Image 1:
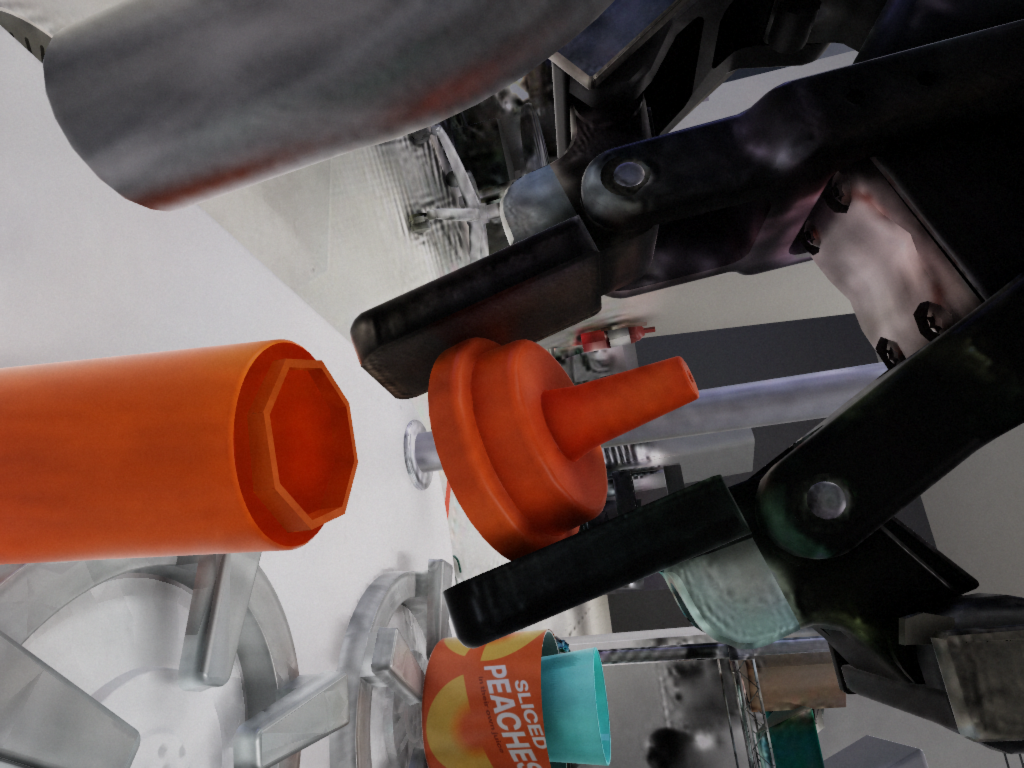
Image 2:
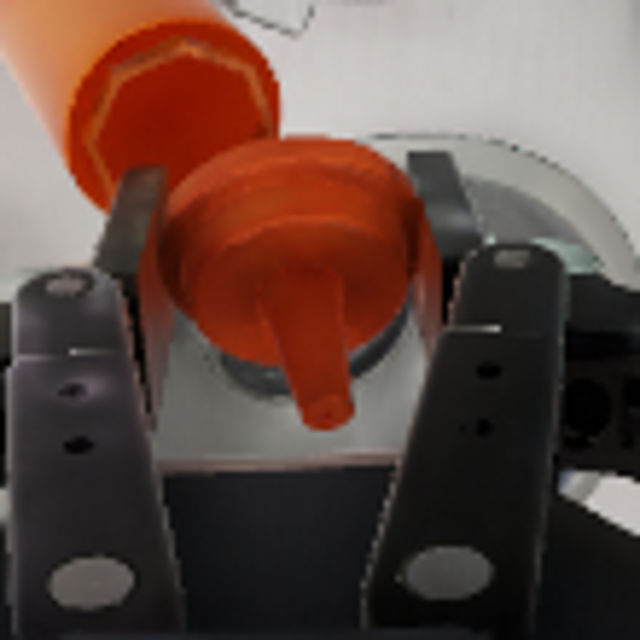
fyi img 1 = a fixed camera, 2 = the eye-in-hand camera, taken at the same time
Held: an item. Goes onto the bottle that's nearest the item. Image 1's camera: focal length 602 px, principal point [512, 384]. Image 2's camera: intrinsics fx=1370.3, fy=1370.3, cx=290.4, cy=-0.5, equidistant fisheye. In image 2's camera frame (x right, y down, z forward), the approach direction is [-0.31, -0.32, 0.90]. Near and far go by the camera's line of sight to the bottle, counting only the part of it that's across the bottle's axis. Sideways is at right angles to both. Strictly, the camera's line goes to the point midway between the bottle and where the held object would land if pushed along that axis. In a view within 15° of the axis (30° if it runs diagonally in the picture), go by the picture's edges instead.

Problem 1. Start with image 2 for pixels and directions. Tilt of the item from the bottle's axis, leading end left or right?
Right
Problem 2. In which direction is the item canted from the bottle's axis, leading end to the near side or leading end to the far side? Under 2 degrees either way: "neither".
Near side
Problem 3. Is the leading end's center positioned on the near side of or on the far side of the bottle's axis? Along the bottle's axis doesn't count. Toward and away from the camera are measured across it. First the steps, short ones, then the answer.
Image 2: leading end at [289, 231], bottle at [183, 135]
Image 1: leading end at [497, 453], bottle at [317, 441]
Let g be the gap along the axis, d the offset away from image 2's camera, and s the offset to the right in image 2
s ≈ 5.4 mm
In image 2 it looks 17.8 mm out along the axis: 0.47 g + 0.88 d - 0.02 s = 17.8
In image 1 it looks 25.5 mm out along the axis: 0.87 g - 0.48 d + 0.08 s = 25.5
Solving: g = 30.9 mm, d = 3.8 mm
=> Far side
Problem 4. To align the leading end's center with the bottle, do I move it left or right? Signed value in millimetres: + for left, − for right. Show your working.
Leading end at [289, 231], bottle at [183, 135]
Gap along the axis ≈ 30.9 mm
Pushed straight on, it lands at [226, 136]
Its miss has a component of 36.0 px right
Scale that way ≈ 6.66 px/mm
Offset = 36.0 / 6.66 = 5.4 mm
=> 5.4
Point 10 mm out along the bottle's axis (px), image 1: [372, 432]
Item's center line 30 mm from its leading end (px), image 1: [678, 366]
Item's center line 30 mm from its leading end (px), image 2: [312, 415]
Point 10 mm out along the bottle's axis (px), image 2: [200, 164]
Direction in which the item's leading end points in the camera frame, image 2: [-0.09, -0.59, 0.80]
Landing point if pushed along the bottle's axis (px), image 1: [313, 479]
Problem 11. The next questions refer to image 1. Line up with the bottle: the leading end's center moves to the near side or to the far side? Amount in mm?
Far side, 2.7 mm
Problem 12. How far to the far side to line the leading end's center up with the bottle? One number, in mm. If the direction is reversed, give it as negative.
2.7
